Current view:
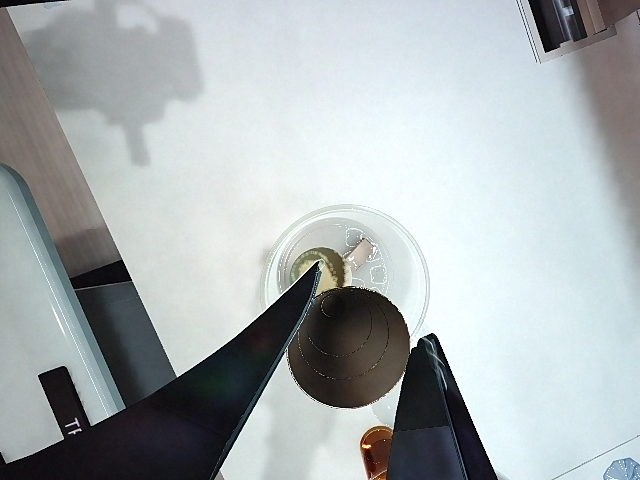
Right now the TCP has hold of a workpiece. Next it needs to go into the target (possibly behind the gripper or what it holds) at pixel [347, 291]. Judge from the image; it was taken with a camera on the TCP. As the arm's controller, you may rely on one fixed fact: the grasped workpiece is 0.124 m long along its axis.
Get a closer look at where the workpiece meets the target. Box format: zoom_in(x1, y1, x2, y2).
zoom_in(160, 0, 550, 390)
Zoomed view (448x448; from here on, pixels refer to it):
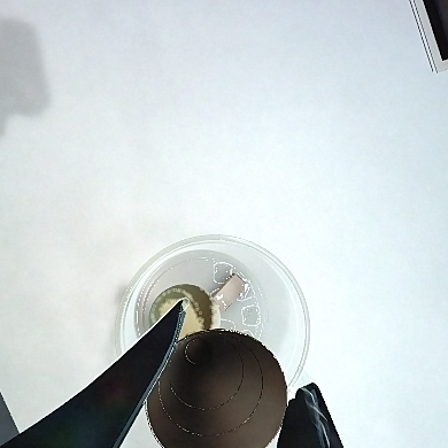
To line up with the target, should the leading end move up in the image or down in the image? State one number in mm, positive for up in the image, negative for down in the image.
-13.3
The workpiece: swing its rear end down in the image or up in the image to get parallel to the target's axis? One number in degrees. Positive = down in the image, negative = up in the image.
0
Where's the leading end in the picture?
(184, 319)
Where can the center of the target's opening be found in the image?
(215, 334)
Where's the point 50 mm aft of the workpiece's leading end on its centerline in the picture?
(192, 337)
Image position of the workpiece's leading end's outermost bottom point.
(184, 355)
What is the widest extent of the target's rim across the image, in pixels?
189 px
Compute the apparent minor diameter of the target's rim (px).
183 px
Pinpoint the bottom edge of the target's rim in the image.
(215, 426)
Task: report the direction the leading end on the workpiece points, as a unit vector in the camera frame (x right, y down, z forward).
[-0.08, -0.05, 1.00]
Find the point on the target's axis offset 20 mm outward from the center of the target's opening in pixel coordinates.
(220, 341)
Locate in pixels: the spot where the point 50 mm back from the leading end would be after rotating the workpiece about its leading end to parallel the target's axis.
(192, 336)
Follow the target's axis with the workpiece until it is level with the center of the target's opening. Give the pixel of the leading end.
(183, 317)
